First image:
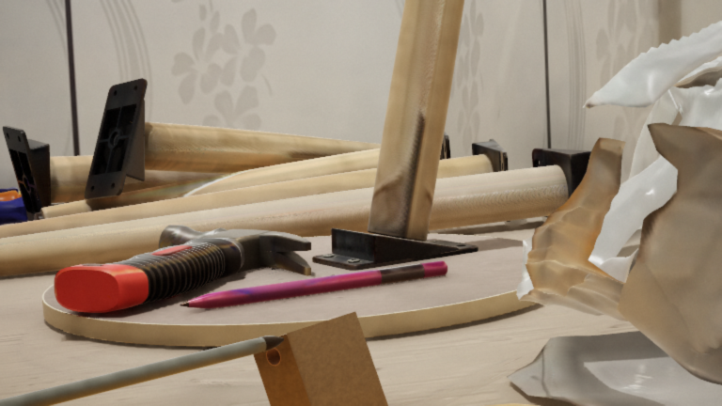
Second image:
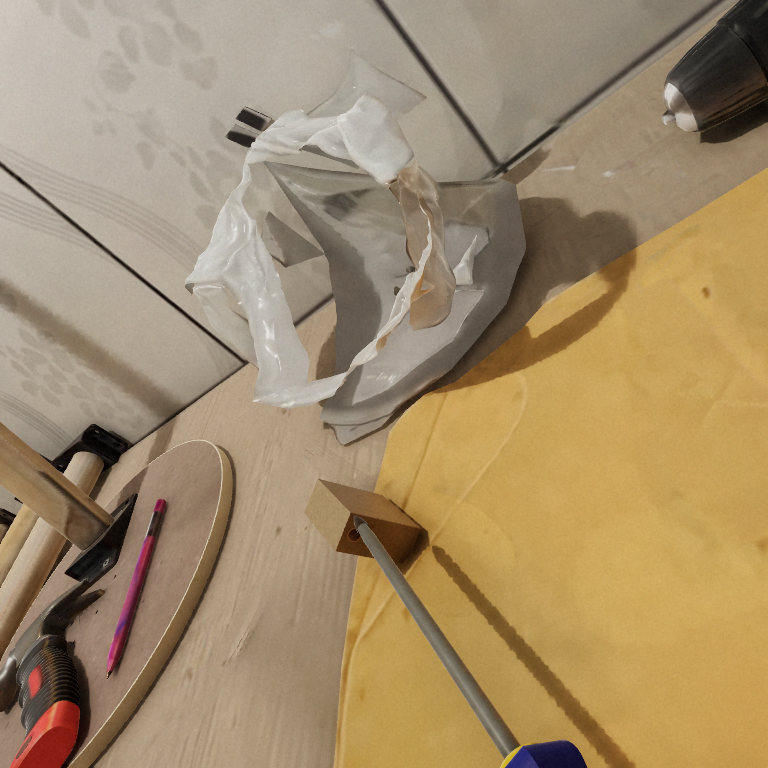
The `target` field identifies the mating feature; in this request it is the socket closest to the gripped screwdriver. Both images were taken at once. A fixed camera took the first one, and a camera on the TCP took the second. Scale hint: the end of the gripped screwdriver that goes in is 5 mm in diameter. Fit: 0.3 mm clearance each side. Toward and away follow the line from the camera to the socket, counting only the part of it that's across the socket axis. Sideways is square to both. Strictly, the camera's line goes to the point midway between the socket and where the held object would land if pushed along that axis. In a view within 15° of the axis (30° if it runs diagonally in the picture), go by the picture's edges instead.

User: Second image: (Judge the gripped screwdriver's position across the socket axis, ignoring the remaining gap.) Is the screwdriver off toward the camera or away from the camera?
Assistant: toward the camera
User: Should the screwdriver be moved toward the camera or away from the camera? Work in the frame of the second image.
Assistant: away from the camera
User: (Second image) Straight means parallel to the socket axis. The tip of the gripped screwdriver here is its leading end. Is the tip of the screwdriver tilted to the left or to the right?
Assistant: The tip is tilted to the right.
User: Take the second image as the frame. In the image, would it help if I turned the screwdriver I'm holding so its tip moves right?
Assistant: No
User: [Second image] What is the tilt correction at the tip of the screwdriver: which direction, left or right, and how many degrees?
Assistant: Left, 6°
